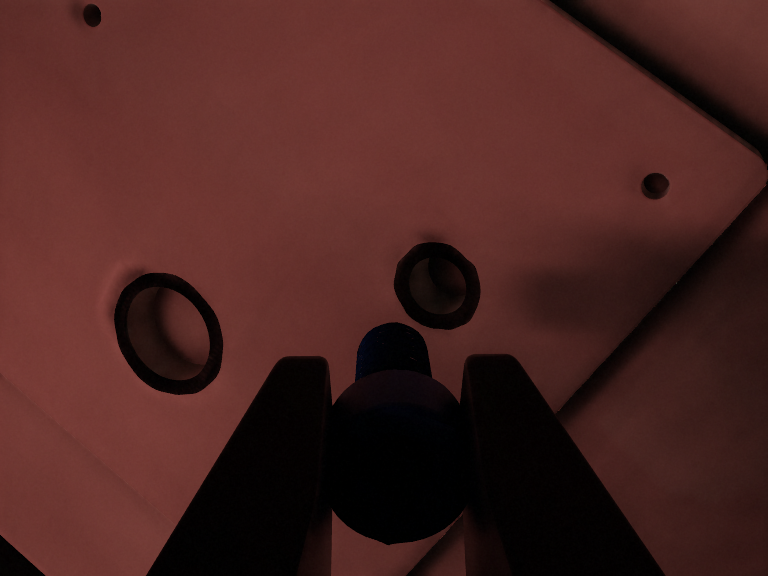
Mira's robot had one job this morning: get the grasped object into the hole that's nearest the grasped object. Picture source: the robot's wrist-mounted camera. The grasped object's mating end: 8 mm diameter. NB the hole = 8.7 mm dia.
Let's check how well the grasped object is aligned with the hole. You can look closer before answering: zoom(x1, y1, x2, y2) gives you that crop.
zoom(160, 190, 540, 570)
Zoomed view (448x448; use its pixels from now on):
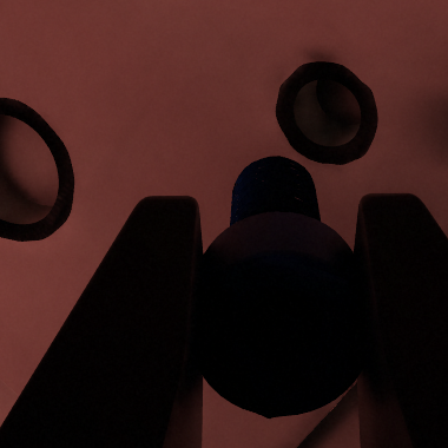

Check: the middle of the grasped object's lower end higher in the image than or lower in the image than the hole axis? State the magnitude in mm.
lower, 0.4 mm
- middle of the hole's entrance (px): [325, 114]
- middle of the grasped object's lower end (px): [274, 193]
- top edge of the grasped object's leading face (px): [274, 153]
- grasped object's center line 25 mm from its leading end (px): [280, 318]
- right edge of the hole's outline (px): [361, 118]
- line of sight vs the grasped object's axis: 21°

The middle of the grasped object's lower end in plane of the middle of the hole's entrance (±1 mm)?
no
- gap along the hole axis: 25.4 mm
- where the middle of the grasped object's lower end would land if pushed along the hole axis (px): [345, 119]
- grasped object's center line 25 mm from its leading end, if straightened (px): [157, 316]
